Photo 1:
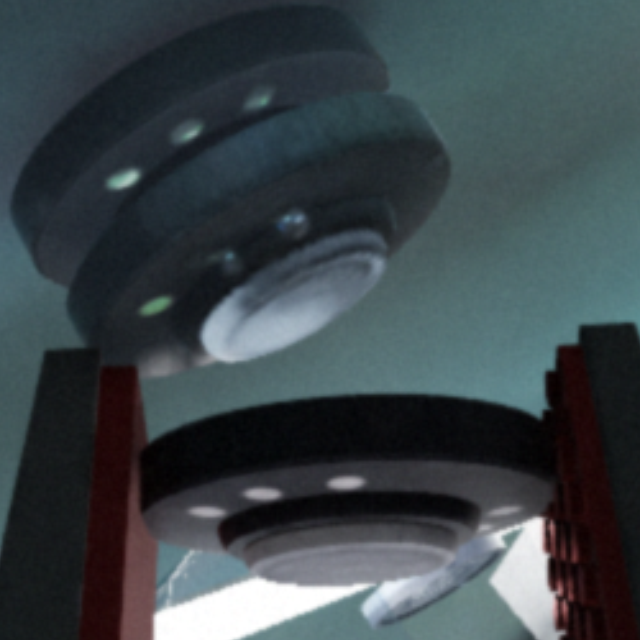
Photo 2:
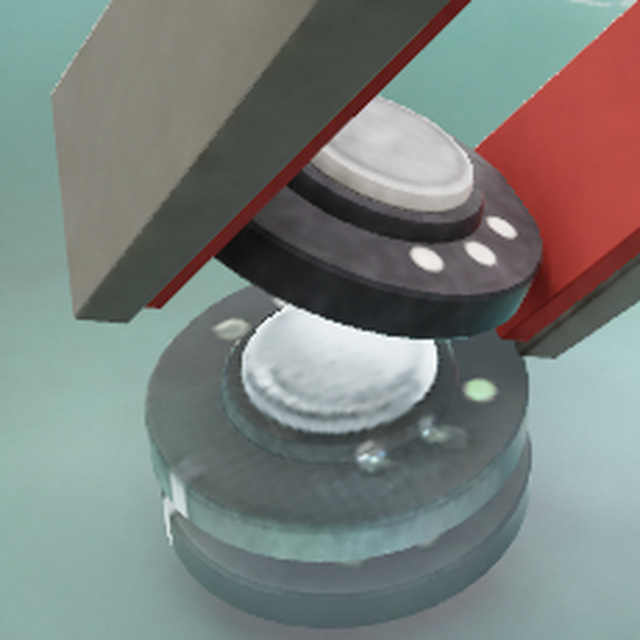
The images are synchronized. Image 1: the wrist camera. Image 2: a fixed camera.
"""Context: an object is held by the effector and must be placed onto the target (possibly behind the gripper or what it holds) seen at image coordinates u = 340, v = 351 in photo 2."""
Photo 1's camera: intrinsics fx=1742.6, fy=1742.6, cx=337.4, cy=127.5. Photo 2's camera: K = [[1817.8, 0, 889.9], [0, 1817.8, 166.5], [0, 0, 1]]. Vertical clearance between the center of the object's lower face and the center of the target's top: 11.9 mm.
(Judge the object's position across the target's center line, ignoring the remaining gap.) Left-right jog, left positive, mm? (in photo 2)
1.1 mm
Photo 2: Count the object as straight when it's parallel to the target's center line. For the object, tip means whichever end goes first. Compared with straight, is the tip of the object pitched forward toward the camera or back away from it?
The tip is pitched forward toward the camera.
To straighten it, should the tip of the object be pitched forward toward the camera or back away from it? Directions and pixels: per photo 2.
The tip should be pitched back away from the camera.
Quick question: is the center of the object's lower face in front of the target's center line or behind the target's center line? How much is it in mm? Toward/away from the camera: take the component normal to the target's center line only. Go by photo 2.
behind, 5.1 mm
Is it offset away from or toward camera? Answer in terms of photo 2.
Away
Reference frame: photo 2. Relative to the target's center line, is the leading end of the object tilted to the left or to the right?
left
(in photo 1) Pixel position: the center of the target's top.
(303, 308)
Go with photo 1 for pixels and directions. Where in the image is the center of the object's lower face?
(344, 453)
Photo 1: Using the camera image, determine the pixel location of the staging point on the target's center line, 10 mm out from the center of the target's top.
(360, 405)
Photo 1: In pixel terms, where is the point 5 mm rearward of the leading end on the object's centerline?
(348, 511)
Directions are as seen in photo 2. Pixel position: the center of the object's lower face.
(346, 222)
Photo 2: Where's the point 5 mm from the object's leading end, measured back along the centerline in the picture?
(367, 180)
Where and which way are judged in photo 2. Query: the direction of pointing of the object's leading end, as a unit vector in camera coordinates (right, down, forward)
[-0.49, 0.81, 0.32]
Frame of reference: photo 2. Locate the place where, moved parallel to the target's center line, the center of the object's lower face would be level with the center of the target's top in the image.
(350, 314)
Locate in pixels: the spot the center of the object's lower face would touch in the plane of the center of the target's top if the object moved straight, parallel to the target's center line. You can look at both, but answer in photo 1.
(278, 338)
